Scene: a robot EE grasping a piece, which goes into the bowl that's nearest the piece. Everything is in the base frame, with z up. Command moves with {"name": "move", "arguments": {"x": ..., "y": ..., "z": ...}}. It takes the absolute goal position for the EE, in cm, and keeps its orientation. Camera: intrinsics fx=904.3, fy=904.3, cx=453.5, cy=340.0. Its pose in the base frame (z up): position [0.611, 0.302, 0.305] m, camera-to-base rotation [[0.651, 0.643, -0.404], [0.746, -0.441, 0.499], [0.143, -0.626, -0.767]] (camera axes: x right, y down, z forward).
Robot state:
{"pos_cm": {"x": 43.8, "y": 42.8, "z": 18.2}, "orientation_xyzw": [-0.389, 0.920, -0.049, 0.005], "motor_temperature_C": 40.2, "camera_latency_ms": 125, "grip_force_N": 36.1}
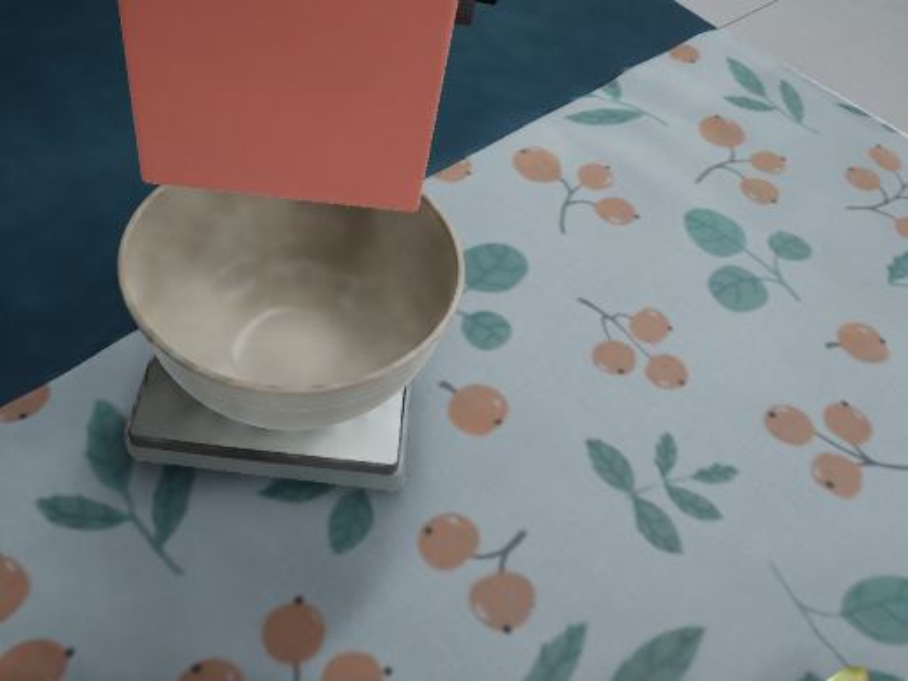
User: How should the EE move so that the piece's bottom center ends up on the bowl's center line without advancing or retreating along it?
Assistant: {"name": "move", "arguments": {"x": 43.2, "y": 43.0, "z": 18.2}}
